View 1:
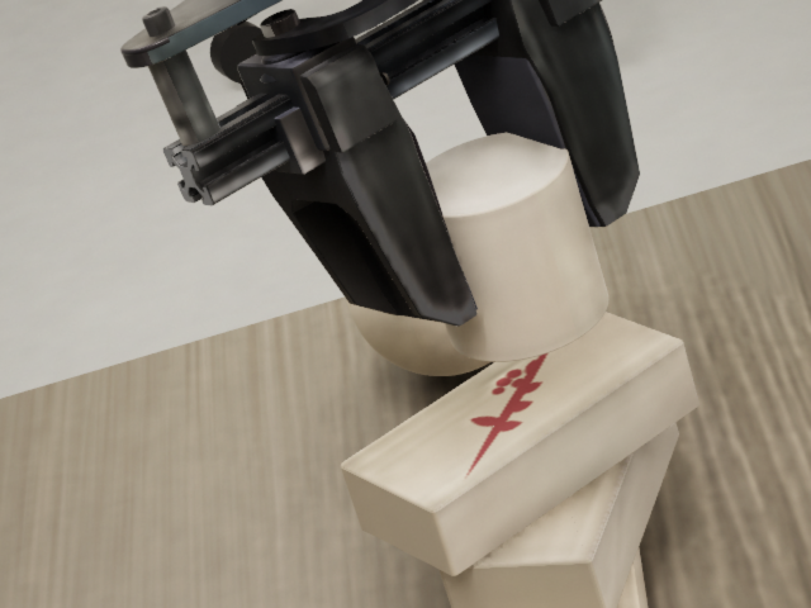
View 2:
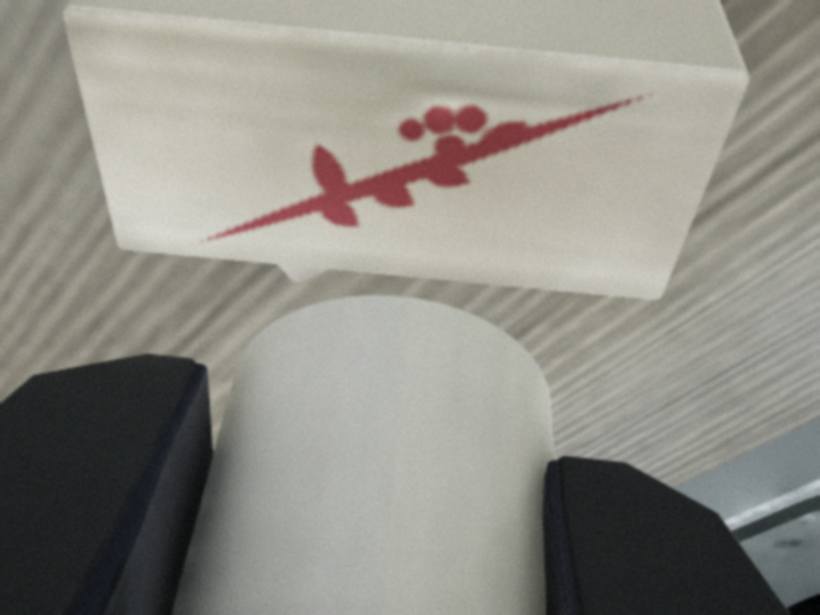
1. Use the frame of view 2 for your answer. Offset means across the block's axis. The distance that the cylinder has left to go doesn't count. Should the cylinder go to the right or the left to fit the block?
It should go to the left.

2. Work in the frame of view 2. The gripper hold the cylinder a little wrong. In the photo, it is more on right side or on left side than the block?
Right side

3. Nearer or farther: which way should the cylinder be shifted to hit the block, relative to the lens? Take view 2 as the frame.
Nearer

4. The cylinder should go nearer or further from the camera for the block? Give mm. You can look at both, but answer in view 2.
Nearer, 10.9 mm.

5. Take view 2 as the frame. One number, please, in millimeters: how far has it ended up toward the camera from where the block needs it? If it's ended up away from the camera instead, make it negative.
-10.9 mm
